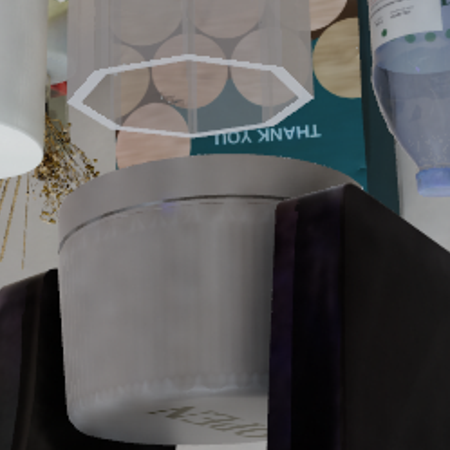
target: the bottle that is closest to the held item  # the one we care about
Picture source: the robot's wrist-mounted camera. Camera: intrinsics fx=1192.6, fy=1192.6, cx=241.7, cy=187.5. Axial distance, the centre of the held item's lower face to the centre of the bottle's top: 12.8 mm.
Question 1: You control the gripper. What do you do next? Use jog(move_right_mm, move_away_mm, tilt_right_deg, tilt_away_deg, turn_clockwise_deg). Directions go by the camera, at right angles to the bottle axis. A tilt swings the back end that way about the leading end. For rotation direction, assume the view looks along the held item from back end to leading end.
jog(-2.1, 2.3, -1, 5, 0)
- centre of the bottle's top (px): (191, 99)
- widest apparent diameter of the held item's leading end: 309 px
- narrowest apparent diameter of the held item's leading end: 102 px
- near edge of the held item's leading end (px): (213, 154)
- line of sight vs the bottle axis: 70°
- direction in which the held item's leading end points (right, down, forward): [-0.05, -0.94, 0.34]
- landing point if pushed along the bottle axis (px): (210, 92)
